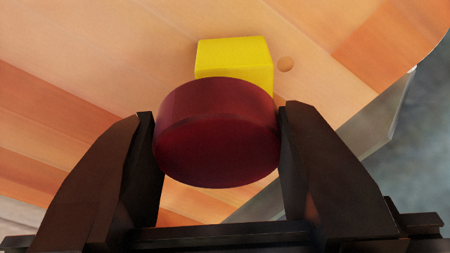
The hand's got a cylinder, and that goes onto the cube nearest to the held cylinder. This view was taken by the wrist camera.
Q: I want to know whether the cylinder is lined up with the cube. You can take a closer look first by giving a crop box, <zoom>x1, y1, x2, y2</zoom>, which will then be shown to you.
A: <zoom>80, 0, 300, 220</zoom>
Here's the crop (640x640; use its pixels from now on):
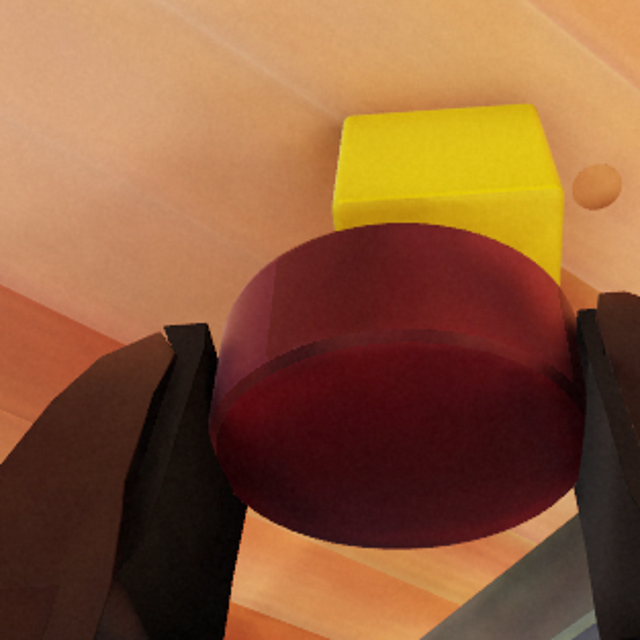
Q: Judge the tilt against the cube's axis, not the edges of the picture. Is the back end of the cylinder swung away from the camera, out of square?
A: Yes
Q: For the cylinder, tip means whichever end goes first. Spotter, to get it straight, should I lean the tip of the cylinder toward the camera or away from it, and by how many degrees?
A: Away from the camera, 11.8°
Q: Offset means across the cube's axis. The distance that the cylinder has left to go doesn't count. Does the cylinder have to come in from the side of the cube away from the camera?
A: No
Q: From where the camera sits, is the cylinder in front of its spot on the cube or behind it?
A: in front
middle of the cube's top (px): [452, 292]
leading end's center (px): [402, 349]
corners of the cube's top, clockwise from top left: [331, 204], [565, 189], [556, 368], [356, 380]
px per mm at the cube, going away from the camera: 6.1
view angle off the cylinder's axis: 49.3°
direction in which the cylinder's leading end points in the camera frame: [-0.03, -0.77, 0.63]
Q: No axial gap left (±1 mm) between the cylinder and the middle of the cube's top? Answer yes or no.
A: no
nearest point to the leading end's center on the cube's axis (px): [458, 360]
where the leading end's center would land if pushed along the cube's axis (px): [401, 281]
